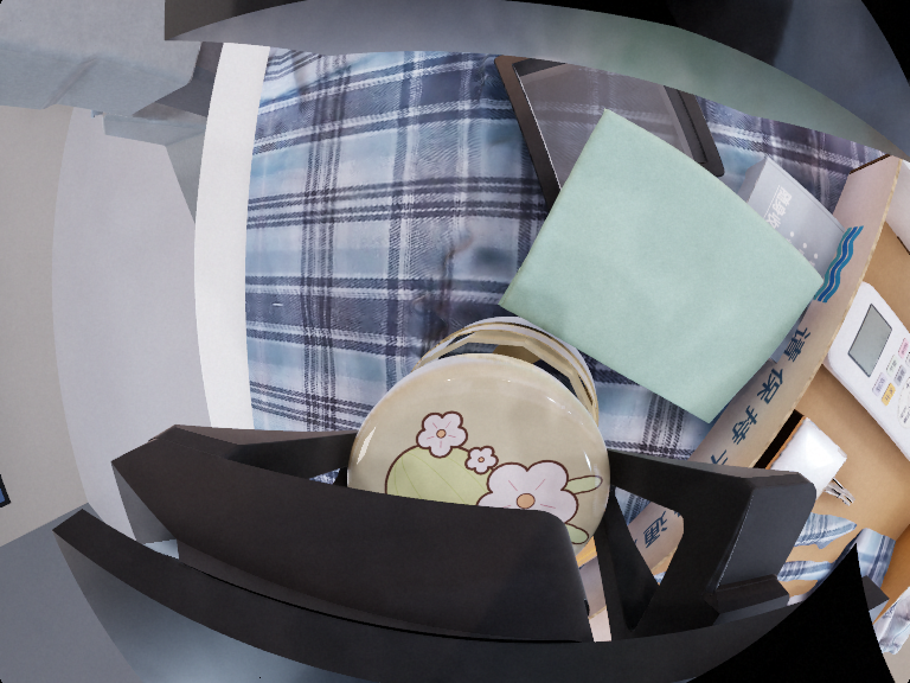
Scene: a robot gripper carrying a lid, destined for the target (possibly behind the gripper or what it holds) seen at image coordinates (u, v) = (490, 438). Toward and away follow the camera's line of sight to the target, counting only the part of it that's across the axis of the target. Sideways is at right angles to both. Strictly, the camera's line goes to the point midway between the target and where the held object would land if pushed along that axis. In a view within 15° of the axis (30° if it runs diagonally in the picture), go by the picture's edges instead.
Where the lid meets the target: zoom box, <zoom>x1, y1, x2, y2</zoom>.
<zoom>340, 240, 700, 600</zoom>
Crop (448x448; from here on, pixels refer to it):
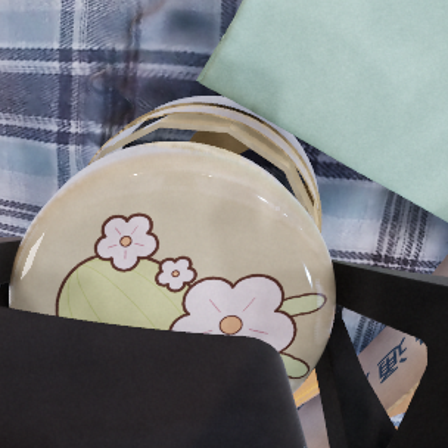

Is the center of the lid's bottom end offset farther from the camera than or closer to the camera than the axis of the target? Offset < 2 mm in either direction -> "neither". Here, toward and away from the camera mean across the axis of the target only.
Farther

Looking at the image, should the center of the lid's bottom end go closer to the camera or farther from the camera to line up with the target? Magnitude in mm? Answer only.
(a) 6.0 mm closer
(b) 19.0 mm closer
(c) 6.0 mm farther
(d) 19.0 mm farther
a

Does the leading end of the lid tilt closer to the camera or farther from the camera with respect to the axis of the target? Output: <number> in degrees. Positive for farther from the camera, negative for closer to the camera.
9
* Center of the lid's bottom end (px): (172, 289)
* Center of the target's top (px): (187, 247)
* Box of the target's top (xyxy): [71, 121, 315, 350]
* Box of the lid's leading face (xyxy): [26, 141, 319, 404]
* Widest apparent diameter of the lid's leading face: 293 px
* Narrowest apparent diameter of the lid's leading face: 262 px
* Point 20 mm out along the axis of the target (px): (169, 281)
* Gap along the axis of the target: 13.0 mm
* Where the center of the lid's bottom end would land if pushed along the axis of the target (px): (183, 267)
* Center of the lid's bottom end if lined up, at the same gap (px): (176, 268)
